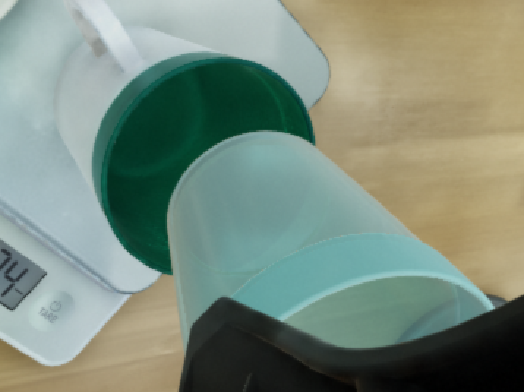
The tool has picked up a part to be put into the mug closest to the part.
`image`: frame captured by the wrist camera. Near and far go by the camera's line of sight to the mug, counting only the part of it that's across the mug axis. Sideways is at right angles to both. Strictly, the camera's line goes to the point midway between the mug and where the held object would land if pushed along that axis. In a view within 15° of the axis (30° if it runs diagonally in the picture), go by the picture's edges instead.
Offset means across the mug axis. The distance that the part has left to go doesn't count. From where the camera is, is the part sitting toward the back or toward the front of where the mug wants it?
back

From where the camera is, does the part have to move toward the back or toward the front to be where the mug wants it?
front

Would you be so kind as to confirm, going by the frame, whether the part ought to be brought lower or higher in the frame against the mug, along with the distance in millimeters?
Higher, 1.2 mm

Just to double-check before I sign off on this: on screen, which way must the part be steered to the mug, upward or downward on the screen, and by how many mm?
Upward, 1.2 mm

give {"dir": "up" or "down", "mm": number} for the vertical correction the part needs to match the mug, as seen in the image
{"dir": "up", "mm": 1.2}

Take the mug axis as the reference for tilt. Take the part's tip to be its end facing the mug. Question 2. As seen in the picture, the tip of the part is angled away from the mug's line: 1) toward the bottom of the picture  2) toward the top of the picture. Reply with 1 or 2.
2
